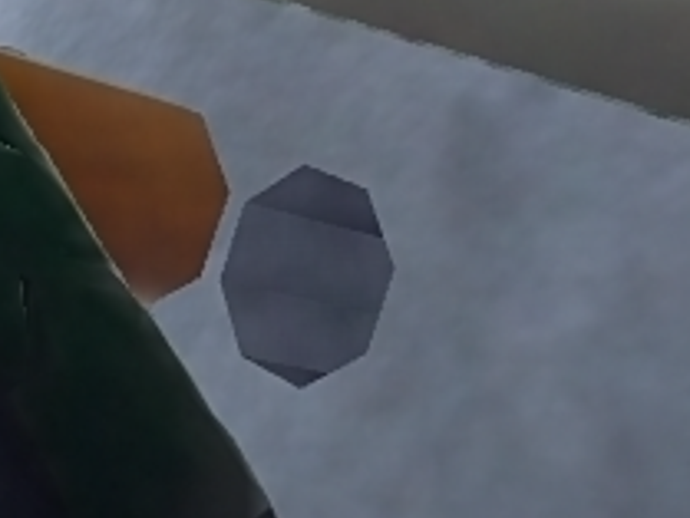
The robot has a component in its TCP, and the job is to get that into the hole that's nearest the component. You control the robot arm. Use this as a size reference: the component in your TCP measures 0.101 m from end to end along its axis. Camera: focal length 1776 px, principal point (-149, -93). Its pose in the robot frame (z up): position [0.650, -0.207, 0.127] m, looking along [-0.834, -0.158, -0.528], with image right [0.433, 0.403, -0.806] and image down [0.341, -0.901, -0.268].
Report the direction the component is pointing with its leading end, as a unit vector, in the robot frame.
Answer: [-0.13, -0.03, -0.99]
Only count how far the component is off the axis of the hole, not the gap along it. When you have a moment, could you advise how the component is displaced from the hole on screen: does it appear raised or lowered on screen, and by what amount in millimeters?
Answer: Raised, 2.6 mm
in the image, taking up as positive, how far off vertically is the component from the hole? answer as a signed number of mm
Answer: +2.6 mm
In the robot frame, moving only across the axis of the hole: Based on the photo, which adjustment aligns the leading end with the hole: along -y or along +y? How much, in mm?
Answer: -y, 5.8 mm
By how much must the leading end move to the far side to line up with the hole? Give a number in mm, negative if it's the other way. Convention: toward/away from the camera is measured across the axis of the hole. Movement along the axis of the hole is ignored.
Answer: 9.9
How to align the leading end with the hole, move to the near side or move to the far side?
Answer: far side
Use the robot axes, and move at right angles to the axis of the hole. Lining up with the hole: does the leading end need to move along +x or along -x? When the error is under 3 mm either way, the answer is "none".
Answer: -x
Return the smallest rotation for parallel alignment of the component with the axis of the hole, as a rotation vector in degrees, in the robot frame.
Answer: [2, -7, 0]
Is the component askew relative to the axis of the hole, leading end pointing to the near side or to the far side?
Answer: far side
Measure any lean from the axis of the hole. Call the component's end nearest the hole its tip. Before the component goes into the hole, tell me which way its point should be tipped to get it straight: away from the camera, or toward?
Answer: Toward
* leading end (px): (139, 200)
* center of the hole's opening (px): (302, 274)
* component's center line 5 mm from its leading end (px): (95, 189)
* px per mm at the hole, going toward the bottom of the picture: 11.7
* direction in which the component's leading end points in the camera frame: [0.73, 0.25, 0.64]
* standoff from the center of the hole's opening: 29.6 mm
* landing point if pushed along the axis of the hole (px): (400, 265)
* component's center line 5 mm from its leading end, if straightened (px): (88, 187)
